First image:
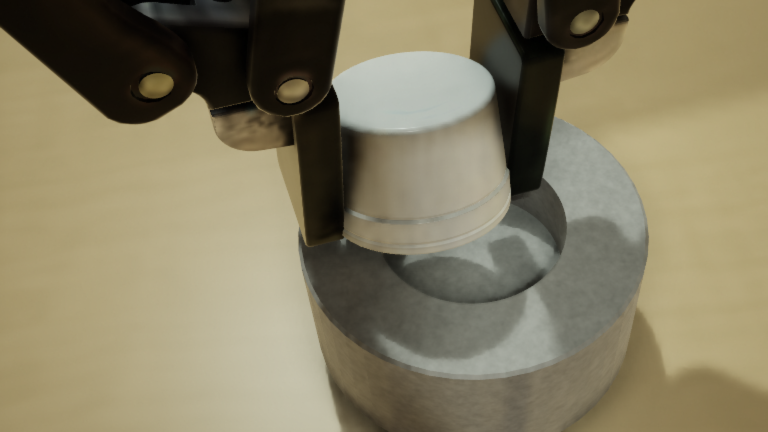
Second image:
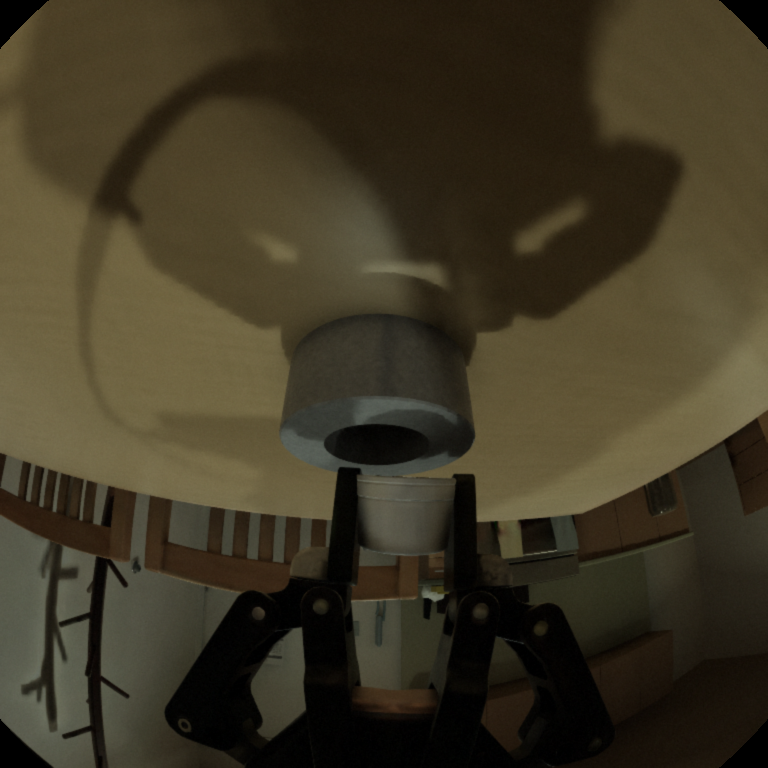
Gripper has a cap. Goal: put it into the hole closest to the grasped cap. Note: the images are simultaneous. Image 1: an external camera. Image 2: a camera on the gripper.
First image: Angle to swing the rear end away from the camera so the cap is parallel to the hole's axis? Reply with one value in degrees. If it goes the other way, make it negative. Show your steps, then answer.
If it were straight, the cap would be seen about 39° from end-on
It's seen about 57° from end-on
Its rear end leans 57 - 39 = 18° farther from the camera, so its leading end points closer to the camera
=> -18
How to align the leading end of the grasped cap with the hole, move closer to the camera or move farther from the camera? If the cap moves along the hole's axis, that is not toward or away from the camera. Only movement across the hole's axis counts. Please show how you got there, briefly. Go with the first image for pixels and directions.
The first image: leading end at (419,202), hole at (470,223)
The second image: leading end at (406,476), hole at (377,447)
Let g be the gap along the axis, d the offset away from the first image's camera, and s the offset to the right in the first image
s ≈ -9.3 mm
In the first image it looks 4.0 mm out along the axis: 0.61 g + 0.79 d + 0.03 s = 4.0
In the second image it looks 9.6 mm out along the axis: 0.92 g + 0.37 d - 0.1 s = 9.6
Solving: g = 10.5 mm, d = -2.7 mm
=> farther
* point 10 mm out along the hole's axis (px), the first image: (470,190)
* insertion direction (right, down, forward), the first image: [0.07, 0.61, 0.79]
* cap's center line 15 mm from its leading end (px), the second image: (404,521)
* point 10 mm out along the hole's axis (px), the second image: (376,475)
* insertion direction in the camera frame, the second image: [0.00, -0.84, 0.54]
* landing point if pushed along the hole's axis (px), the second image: (405,447)
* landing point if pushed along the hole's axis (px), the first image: (422,236)
